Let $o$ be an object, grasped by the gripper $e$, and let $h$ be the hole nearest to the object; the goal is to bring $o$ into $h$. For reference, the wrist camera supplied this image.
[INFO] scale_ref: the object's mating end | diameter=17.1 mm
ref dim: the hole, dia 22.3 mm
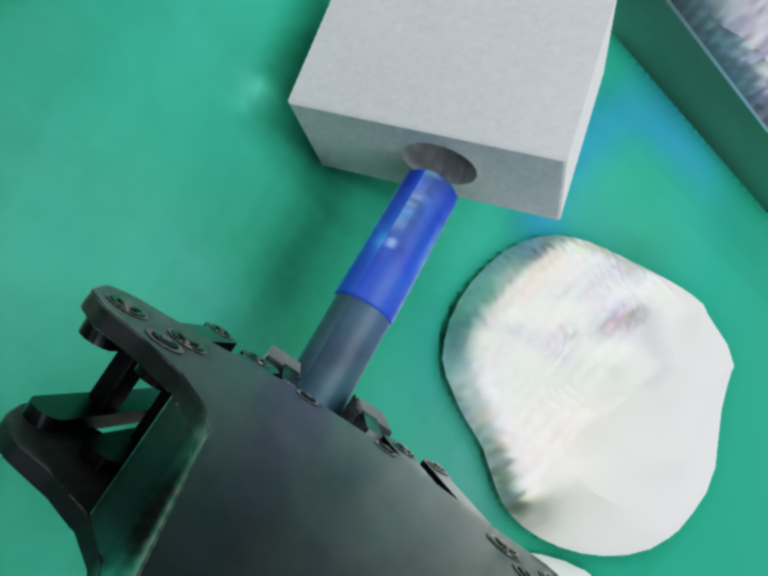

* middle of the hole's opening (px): (439, 164)
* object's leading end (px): (433, 185)
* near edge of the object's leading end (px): (438, 171)
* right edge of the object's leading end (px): (459, 198)
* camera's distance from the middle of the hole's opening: 20.5 cm
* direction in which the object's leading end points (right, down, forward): [0.47, -0.83, 0.32]
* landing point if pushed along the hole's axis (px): (440, 165)
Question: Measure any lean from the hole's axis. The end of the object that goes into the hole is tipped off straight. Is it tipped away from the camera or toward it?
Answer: away
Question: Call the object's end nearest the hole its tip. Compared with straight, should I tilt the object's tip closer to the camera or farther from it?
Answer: Closer to the camera.
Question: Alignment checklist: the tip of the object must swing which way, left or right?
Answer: left
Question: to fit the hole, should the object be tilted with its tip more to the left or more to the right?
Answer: left
